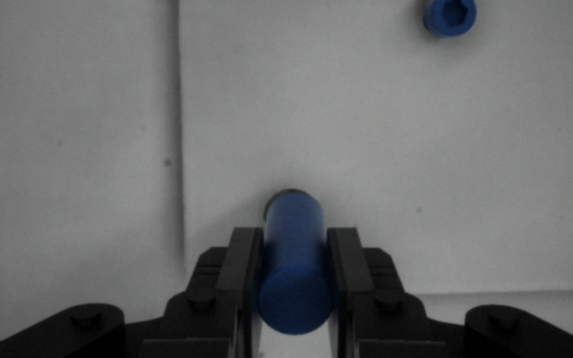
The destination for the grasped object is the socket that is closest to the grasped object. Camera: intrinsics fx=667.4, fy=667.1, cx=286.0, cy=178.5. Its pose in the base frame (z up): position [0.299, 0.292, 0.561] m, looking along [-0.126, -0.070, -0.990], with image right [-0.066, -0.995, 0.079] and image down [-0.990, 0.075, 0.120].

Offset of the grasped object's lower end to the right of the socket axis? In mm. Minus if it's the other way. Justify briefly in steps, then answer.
Leading end at (295, 218), socket at (291, 216)
Gap along the axis ≈ 14.1 mm
Pushed straight in, it lands at (291, 210)
Its miss has a component of 0.3 px to the left
Scale that way ≈ 3.33 px/mm
Offset = 0.3 / 3.33 = 0.1 mm
Final answer: -0.1

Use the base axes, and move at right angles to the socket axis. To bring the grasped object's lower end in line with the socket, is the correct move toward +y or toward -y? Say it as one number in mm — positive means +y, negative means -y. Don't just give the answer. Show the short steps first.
Move to the right ≈ 0.1 mm, along [-0.07, -1.00, 0.00]
Move toward the bottom of the picture ≈ 2.0 mm, along [-1.00, 0.07, 0.00]
y: 0.1 × -1.0 + 2.0 × 0.07 = 0.0 mm
Final answer: 0.0

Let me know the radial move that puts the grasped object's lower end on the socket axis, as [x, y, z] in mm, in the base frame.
[-2.0, 0.0, 0.0]

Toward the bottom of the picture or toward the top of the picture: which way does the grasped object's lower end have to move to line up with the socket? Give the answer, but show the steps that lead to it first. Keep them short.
Leading end at (295, 218), socket at (291, 216)
Gap along the axis ≈ 14.1 mm
Pushed straight in, it lands at (291, 210)
Its miss has a component of 6.4 px toward the top of the picture
Scale that way ≈ 3.3 px/mm
Offset = 6.4 / 3.3 = 1.9 mm
Final answer: down

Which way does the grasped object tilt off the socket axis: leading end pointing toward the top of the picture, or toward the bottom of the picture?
up

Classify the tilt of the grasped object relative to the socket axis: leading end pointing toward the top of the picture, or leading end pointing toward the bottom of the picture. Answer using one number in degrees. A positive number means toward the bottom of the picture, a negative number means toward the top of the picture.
-9

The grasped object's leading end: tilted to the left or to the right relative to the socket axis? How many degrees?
right, 5°

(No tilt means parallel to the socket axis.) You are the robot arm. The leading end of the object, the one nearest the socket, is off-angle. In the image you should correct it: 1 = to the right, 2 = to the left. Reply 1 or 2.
2

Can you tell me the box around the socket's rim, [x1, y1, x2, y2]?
[263, 188, 319, 243]

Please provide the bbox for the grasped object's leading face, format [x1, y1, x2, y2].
[266, 191, 324, 245]

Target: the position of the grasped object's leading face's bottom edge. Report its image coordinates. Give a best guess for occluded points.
(295, 245)

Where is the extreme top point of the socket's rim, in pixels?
(291, 188)

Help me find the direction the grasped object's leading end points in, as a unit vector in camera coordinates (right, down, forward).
[0.01, -0.28, 0.96]

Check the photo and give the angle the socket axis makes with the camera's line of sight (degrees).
11°
